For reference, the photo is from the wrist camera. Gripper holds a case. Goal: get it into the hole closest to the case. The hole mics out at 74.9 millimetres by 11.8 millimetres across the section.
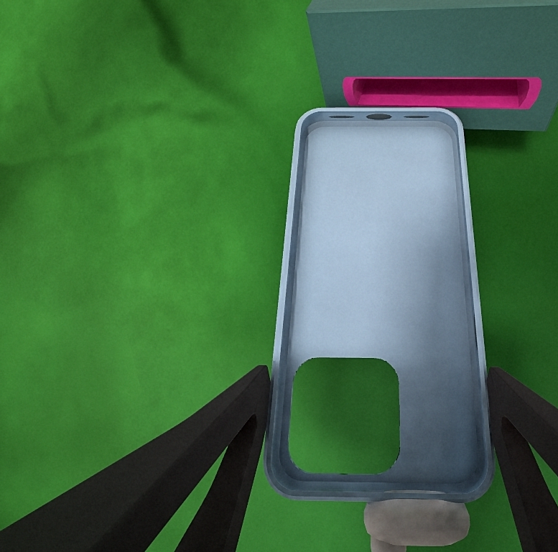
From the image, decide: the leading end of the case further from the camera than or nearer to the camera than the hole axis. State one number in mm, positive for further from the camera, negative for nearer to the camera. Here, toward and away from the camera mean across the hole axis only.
10
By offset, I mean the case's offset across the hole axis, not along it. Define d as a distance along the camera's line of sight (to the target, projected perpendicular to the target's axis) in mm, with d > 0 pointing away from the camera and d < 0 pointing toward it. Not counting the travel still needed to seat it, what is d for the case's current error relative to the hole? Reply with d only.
10
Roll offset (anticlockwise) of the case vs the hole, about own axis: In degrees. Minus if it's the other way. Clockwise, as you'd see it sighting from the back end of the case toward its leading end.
-6
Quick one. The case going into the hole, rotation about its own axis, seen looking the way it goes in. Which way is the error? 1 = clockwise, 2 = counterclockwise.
1
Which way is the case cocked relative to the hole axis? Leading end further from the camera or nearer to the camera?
nearer
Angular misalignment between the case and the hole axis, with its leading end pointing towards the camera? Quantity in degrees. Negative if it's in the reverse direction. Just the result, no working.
11
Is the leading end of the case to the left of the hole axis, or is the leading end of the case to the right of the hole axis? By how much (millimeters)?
left, 23 mm
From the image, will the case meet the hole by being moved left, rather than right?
No
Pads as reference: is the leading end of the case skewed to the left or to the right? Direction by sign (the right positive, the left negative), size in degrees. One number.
0
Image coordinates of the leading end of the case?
(378,113)
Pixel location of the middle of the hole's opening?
(436,92)
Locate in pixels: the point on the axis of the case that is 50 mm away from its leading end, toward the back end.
(378,211)
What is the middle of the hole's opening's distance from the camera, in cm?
16.4 cm
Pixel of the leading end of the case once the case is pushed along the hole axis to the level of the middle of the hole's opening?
(381,104)
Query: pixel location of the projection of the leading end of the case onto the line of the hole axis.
(434,102)
